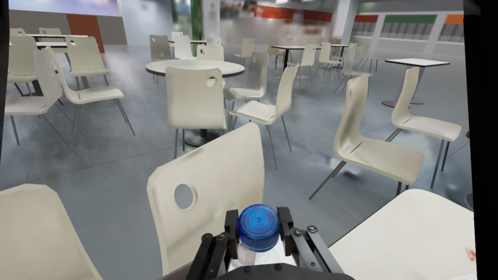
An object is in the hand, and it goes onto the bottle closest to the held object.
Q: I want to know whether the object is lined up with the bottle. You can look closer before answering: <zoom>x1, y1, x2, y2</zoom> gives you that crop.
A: <zoom>210, 180, 310, 280</zoom>
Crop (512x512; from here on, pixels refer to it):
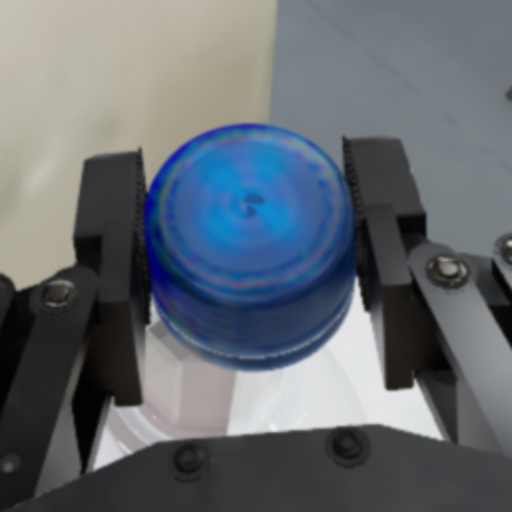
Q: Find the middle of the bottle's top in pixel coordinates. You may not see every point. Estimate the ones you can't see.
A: [210, 300]
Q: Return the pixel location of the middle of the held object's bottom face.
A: [252, 273]
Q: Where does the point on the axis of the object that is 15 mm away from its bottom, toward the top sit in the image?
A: [248, 212]
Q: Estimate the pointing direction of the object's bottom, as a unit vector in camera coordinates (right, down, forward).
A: [0.06, 0.83, 0.56]
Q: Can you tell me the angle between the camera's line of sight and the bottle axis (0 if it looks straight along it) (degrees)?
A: 38 degrees
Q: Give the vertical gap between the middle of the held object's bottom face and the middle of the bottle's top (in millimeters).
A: 10.6 mm
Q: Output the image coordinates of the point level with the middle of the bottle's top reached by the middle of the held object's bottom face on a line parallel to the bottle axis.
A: [247, 319]
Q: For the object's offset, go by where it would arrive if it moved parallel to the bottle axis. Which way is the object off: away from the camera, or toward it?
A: toward
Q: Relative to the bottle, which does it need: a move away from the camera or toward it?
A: away
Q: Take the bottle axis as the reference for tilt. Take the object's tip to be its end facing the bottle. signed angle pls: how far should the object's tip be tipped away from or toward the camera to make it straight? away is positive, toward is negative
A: -7°
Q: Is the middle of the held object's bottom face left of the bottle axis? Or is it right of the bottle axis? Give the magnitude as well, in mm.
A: right, 6.1 mm
